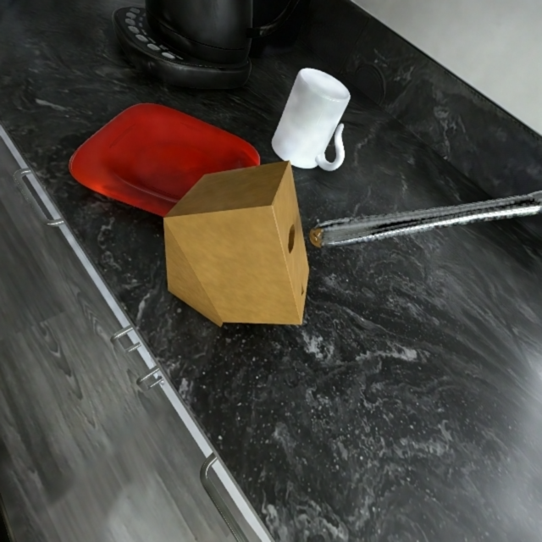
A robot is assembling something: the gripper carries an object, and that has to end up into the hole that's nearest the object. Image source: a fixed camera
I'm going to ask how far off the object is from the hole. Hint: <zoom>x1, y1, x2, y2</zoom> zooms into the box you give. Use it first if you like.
<zoom>210, 120, 440, 350</zoom>
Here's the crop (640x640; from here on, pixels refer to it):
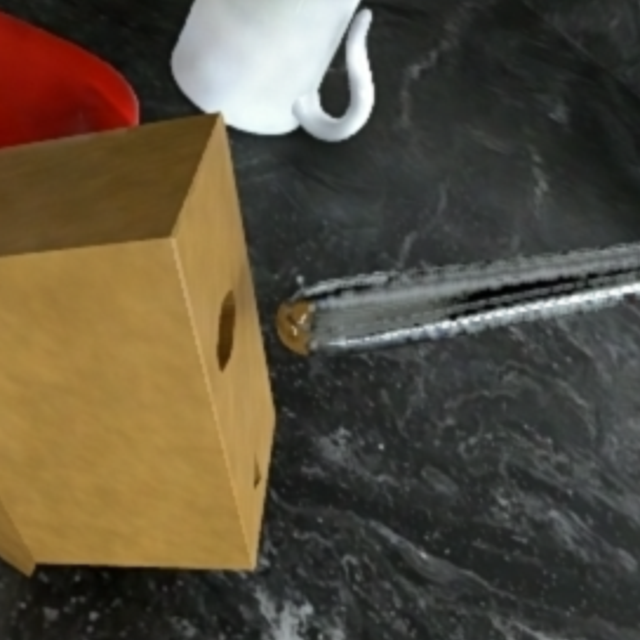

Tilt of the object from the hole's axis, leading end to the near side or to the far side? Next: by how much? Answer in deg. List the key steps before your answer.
Leading end at [276, 325]
50 mm back along its center line: [534, 285]
If it were straight, that would be at [541, 306]
The difference has a component of 4.7 px to the far side
At about 1.1 px/mm, that's 4.7 / 1.1 = 4.3 mm
Its back end leans asin(4.3 / 50) = 5° that way, so its leading end points to the near side
=> 5 deg to the near side

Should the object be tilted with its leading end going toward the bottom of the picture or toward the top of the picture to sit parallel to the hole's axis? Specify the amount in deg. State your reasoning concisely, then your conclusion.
Leading end at [276, 325]
50 mm back along its center line: [534, 285]
If it were straight, that would be at [541, 306]
The difference has a component of 21.1 px toward the top of the picture
At about 5.31 px/mm, that's 21.1 / 5.31 = 4.0 mm
Its back end leans asin(4.0 / 50) = 5° that way, so its leading end points toward the bottom of the picture
=> 5 deg up

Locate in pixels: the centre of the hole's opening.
[226, 329]

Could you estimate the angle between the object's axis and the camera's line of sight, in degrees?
87

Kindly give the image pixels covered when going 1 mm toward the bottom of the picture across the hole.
4.9

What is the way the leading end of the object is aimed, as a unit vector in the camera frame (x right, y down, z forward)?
[-0.97, 0.12, 0.23]

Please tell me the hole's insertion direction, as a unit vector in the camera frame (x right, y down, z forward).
[-0.95, 0.03, 0.30]

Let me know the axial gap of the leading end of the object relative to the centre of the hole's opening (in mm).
9.3

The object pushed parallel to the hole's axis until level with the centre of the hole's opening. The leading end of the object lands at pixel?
[233, 328]
